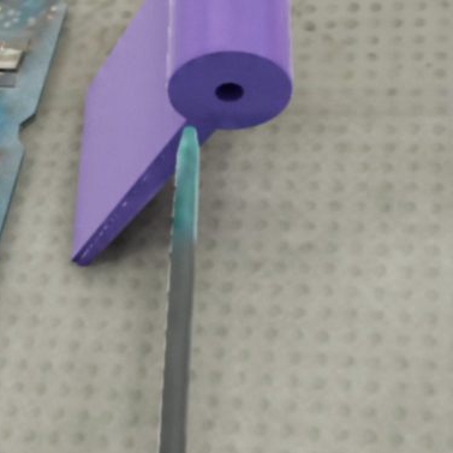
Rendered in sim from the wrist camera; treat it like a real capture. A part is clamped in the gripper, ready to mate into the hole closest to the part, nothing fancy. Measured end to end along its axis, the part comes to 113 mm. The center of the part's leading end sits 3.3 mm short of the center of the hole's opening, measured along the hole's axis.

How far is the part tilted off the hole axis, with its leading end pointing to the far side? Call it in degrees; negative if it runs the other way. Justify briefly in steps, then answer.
Leading end at (189, 130)
50 mm back along its center line: (173, 432)
If it were straight, that would be at (181, 430)
The difference has a component of 1.7 px to the far side
At about 2.81 px/mm, that's 1.7 / 2.81 = 0.6 mm
Its rear end leans asin(0.6 / 50) = 1° that way, so its leading end points to the near side
Answer: -1
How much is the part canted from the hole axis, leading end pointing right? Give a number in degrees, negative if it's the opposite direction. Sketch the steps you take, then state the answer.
Leading end at (189, 130)
50 mm back along its center line: (173, 432)
If it were straight, that would be at (181, 430)
The difference has a component of 8.4 px left
At about 7.5 px/mm, that's 8.4 / 7.5 = 1.1 mm
Its rear end leans asin(1.1 / 50) = 1° that way, so its leading end points right
Answer: +1
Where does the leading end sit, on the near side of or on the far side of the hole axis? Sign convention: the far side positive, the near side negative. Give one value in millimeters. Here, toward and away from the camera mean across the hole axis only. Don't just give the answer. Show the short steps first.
Leading end at (189, 130), hole at (229, 92)
Gap along the axis ≈ 3.3 mm
Pushed straight in, it lands at (190, 113)
Its miss has a component of 21.6 px to the far side
Scale that way ≈ 4.01 px/mm
Offset = 21.6 / 4.01 = 5.4 mm
Answer: +5.4
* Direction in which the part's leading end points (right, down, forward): [0.06, -0.85, 0.52]
